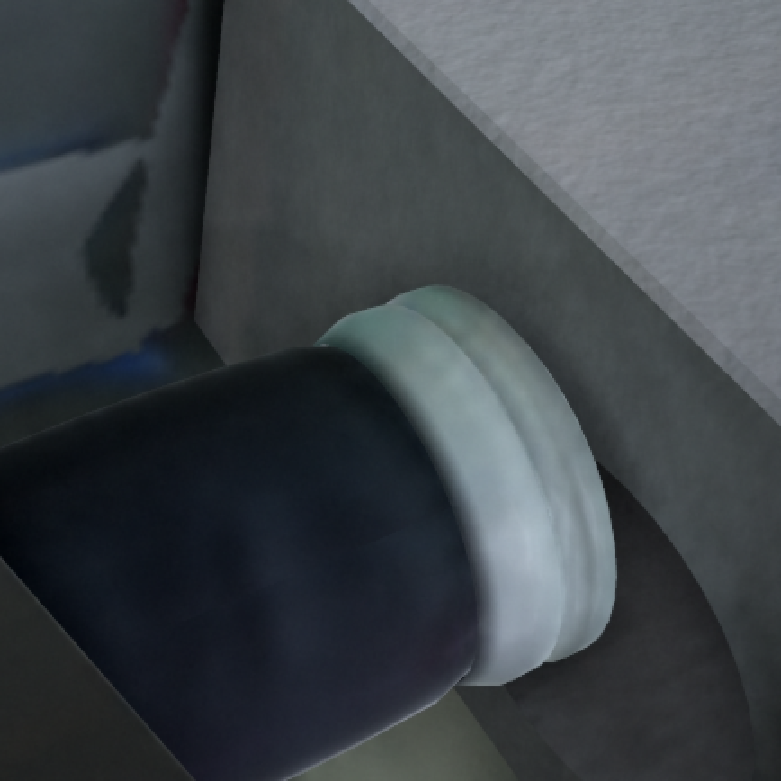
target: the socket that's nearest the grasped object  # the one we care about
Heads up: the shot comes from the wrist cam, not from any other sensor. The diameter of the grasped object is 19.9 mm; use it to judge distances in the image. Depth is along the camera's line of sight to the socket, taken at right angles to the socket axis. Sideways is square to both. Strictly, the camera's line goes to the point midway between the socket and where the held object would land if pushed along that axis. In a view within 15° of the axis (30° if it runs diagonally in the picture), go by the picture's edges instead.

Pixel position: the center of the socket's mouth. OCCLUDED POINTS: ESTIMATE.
(575, 621)
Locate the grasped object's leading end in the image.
(498, 461)
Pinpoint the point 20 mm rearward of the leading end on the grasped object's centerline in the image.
(151, 604)
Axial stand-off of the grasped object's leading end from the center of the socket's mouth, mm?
1 mm
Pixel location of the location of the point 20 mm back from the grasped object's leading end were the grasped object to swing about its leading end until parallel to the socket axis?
(166, 626)
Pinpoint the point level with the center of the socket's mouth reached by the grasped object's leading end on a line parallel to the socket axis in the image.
(518, 451)
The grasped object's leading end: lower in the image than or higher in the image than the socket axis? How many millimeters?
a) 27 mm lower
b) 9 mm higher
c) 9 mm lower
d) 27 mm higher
b
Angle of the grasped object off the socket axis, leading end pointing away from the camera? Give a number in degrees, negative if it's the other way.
-3.0
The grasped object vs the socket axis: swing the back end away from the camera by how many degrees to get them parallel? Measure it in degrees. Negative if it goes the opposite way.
-3.0
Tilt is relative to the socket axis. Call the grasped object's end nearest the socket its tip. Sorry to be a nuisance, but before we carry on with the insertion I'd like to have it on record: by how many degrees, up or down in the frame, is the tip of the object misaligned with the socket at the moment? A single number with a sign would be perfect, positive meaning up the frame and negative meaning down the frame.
-3.8°
